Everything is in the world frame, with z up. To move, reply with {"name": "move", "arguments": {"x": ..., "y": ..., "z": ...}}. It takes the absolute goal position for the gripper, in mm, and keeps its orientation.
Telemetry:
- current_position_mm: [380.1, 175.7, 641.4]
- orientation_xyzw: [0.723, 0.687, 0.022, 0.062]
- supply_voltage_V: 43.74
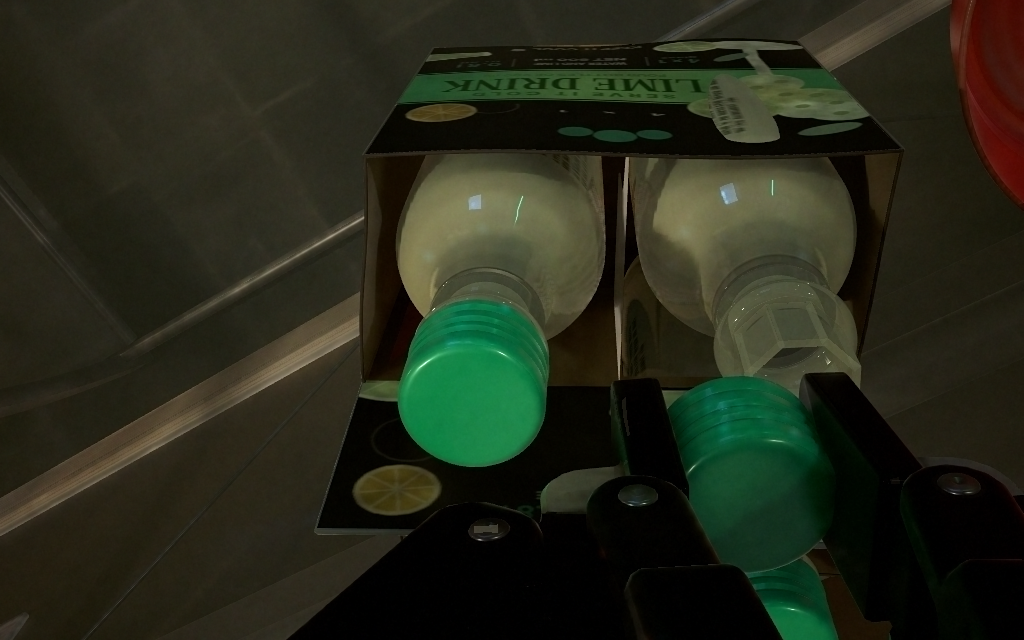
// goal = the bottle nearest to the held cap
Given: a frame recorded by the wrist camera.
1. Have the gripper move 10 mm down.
{"name": "move", "arguments": {"x": 380.1, "y": 175.7, "z": 631.4}}
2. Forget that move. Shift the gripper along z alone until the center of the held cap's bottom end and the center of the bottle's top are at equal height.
{"name": "move", "arguments": {"x": 380.1, "y": 175.7, "z": 630.0}}
